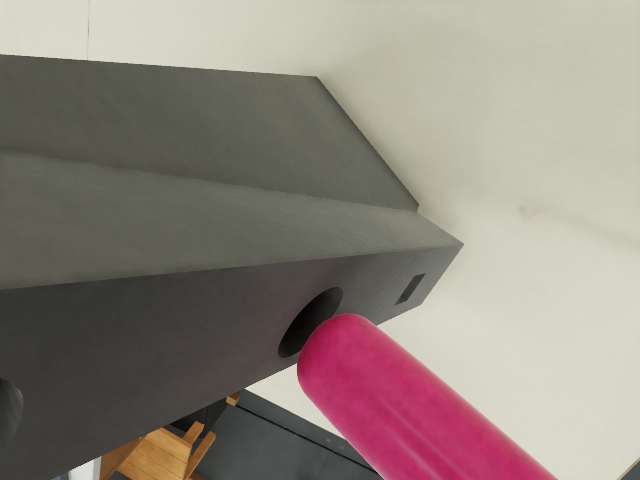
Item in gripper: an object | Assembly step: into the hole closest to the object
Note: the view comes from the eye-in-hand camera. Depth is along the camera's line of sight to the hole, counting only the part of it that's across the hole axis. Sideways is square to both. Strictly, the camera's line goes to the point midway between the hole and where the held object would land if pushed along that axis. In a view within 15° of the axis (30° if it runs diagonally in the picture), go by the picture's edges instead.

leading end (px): [314, 334]
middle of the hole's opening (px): [311, 322]
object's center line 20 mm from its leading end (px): [381, 397]
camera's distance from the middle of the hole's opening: 10.0 cm
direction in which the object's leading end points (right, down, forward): [-0.71, -0.56, 0.42]
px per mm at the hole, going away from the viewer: 1.3
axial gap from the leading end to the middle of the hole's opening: 4.2 mm
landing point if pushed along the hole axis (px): [301, 322]
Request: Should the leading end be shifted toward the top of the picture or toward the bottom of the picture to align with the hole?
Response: up
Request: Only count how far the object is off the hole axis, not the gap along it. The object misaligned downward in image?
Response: Yes
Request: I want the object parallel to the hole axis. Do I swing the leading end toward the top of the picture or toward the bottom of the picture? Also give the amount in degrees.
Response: 1° up
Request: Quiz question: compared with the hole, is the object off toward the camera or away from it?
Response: Toward it
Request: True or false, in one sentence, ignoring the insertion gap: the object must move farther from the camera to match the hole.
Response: True, it must move farther from the camera.
